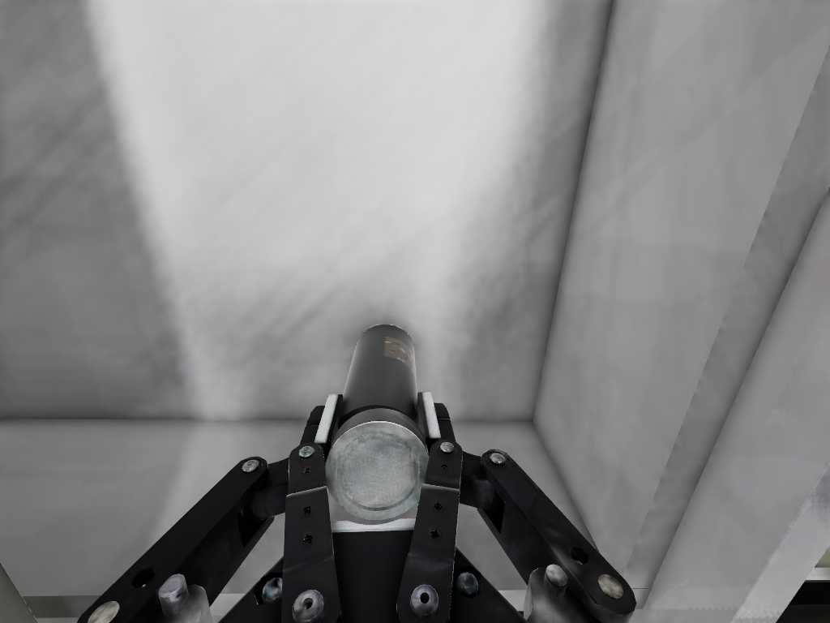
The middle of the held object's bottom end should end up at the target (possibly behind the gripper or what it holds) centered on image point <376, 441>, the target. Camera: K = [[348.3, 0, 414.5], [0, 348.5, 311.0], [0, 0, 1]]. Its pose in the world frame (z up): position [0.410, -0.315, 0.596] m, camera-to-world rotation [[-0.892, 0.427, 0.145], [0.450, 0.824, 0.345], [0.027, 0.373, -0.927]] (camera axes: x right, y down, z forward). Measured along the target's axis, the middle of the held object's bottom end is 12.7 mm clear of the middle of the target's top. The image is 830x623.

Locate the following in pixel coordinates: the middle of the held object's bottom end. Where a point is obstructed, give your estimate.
[379, 454]
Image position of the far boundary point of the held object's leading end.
[374, 499]
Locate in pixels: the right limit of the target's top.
[420, 444]
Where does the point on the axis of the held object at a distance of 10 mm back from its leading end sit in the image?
[378, 467]
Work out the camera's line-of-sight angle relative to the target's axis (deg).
42 degrees
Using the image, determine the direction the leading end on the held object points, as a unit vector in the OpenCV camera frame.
[-0.05, -0.12, 0.99]
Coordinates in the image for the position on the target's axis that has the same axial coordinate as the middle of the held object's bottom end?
[374, 462]
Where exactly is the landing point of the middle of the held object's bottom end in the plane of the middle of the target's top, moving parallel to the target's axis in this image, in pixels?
[381, 433]
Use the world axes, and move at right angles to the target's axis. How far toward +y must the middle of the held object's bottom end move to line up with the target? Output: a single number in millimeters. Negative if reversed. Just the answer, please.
2.9
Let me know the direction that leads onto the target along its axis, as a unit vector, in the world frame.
[0.00, 0.00, -1.00]
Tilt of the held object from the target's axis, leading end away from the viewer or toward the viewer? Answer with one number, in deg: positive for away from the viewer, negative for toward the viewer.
15
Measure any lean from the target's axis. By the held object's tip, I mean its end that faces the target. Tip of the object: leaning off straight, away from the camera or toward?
Away
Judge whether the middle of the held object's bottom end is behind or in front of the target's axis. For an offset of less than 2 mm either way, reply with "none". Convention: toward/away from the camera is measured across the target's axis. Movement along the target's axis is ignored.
in front
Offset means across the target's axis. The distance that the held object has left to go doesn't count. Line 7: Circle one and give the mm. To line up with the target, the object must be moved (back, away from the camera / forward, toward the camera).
Back, away from the camera, 4.8 mm
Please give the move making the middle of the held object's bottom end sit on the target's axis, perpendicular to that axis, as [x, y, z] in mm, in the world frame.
[4.2, 2.9, 0.0]
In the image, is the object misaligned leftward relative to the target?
No
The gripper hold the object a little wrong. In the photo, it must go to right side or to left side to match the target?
Left side
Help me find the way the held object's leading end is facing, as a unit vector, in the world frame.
[0.14, 0.22, -0.97]
